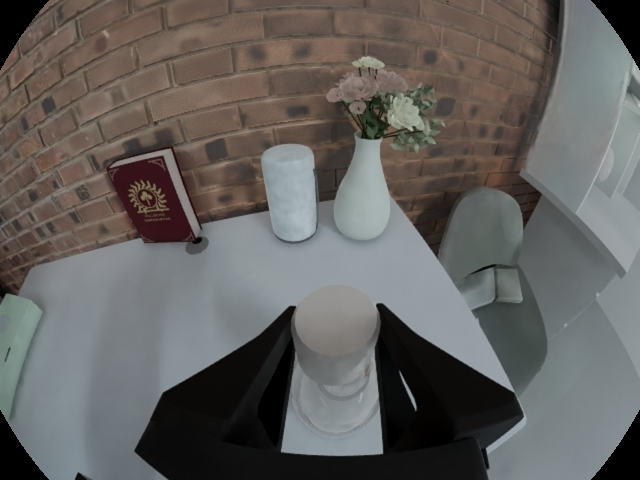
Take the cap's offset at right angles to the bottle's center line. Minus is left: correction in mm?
6.9 mm
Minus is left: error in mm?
-6.9 mm
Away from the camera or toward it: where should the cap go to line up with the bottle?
Away from it
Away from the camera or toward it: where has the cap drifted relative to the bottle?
Toward it
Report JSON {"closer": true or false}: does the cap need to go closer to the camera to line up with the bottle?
{"closer": false}
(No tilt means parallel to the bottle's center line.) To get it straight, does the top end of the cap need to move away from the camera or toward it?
Toward
